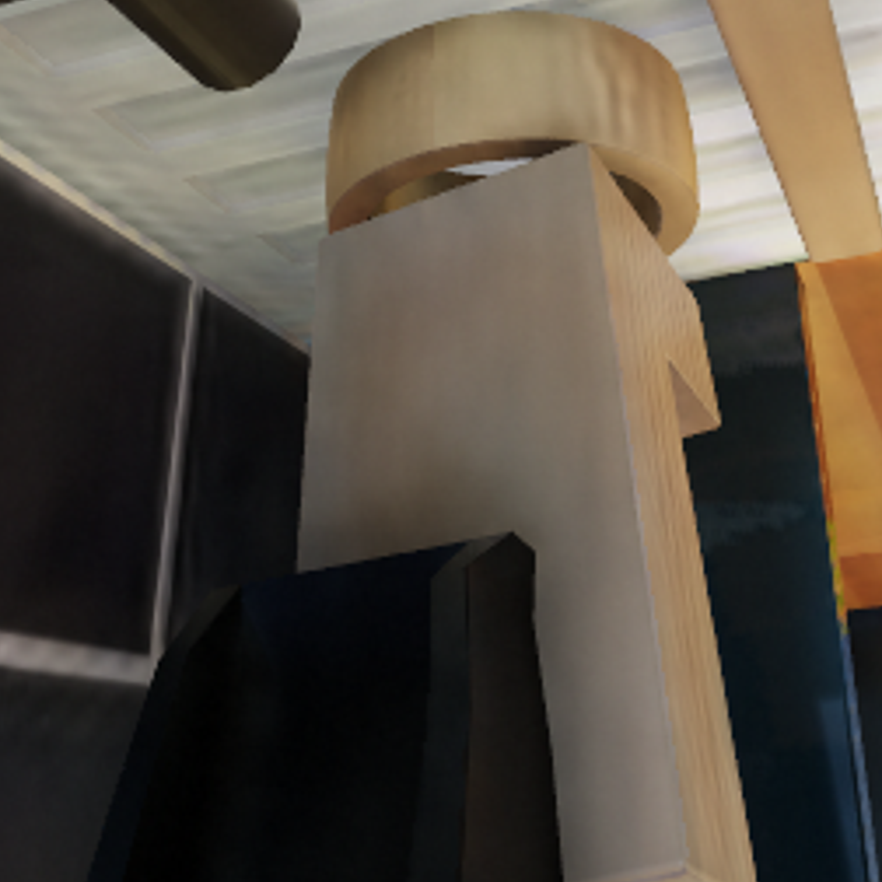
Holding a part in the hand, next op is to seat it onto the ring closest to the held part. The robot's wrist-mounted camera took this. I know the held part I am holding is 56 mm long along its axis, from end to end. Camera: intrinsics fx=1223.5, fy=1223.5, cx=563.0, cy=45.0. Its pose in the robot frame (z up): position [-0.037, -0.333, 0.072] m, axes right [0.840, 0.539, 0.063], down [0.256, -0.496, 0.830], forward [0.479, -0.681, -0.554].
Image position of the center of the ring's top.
(515, 228)
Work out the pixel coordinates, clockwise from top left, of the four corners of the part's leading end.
(316, 235), (586, 136), (697, 299), (460, 376)
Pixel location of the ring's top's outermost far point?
(518, 299)
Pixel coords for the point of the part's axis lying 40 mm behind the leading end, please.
(549, 697)
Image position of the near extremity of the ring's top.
(511, 135)
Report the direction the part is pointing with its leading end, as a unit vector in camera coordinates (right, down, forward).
[-0.09, -0.69, 0.72]
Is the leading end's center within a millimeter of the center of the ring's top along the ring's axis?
No
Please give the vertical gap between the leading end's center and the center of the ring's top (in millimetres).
7.2 mm
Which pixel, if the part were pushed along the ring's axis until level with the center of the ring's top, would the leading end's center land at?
(514, 204)
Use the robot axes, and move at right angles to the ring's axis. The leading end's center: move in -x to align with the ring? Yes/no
No
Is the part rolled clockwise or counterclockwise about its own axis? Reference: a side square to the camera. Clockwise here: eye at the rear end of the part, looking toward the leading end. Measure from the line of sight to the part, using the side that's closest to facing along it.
Counterclockwise
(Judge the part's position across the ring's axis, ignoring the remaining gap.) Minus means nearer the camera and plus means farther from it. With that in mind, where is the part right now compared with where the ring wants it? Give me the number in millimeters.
-5.7 mm
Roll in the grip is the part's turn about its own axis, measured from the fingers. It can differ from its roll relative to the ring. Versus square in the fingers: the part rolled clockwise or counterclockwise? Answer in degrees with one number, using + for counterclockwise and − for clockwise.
0
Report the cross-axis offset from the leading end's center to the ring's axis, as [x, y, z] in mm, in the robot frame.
[3.0, -4.8, 0.0]
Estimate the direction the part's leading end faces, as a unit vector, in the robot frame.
[0.09, -0.19, -0.98]
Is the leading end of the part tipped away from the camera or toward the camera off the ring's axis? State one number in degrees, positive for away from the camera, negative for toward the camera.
+12
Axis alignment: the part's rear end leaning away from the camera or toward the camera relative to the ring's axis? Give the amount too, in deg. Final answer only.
Toward, 12 degrees
